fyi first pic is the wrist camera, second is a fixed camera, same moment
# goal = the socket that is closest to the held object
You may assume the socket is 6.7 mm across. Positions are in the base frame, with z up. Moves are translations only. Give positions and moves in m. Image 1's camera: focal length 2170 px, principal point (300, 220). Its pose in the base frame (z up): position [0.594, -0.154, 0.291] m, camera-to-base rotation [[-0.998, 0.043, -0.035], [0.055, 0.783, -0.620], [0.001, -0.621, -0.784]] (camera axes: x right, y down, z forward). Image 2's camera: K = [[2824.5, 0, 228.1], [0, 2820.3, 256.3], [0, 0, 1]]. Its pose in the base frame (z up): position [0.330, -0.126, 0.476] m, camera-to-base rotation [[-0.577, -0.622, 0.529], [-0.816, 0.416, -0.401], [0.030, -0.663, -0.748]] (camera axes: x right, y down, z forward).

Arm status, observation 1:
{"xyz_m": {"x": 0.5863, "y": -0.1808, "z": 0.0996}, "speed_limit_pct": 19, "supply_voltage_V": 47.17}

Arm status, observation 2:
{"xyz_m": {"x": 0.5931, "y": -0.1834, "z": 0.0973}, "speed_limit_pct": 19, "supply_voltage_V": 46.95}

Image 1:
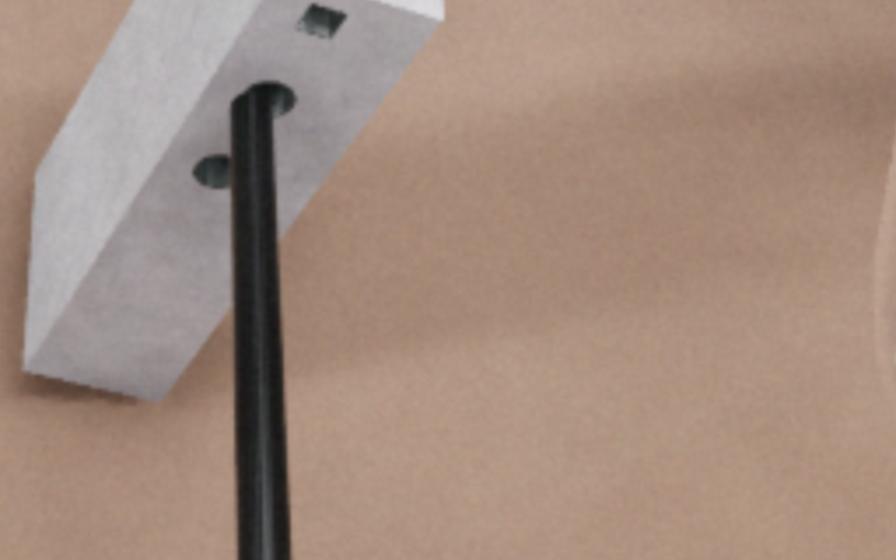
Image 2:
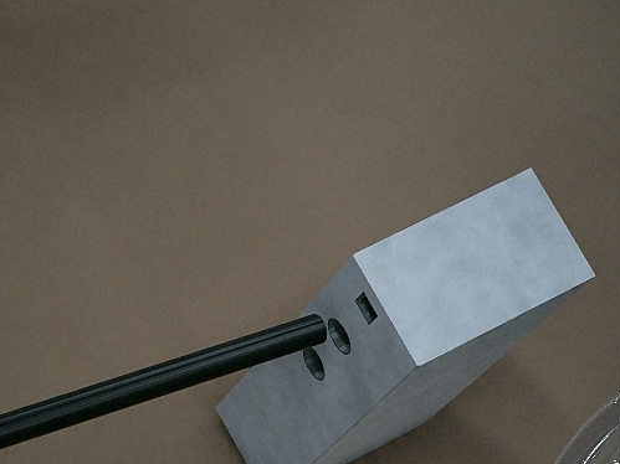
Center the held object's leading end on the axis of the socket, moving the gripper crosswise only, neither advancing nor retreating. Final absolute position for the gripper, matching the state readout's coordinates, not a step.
{"x": 0.5907, "y": -0.1833, "z": 0.0953}
